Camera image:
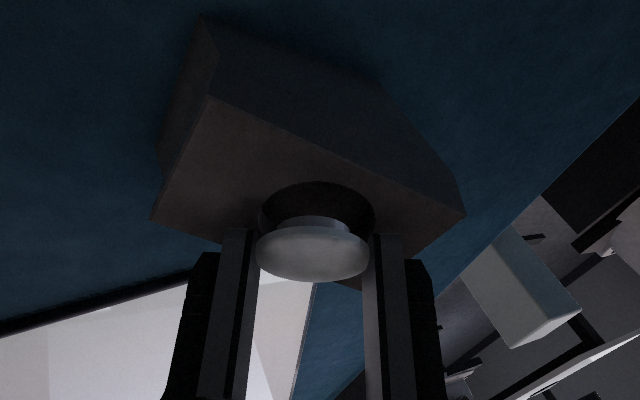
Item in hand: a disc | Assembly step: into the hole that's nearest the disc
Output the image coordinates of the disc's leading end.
(313, 232)
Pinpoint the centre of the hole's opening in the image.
(316, 223)
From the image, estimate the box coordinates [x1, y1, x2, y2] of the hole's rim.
[257, 181, 375, 257]
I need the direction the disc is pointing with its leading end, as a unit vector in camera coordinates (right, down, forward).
[0.03, -0.86, 0.50]
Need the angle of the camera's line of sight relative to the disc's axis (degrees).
64
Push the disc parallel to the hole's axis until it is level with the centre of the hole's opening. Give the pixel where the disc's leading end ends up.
(313, 224)
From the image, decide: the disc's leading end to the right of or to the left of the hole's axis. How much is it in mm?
0.9 mm left
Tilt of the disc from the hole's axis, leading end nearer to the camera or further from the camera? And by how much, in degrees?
13 degrees nearer
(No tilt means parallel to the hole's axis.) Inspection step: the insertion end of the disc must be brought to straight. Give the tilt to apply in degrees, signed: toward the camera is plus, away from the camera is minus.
-13°
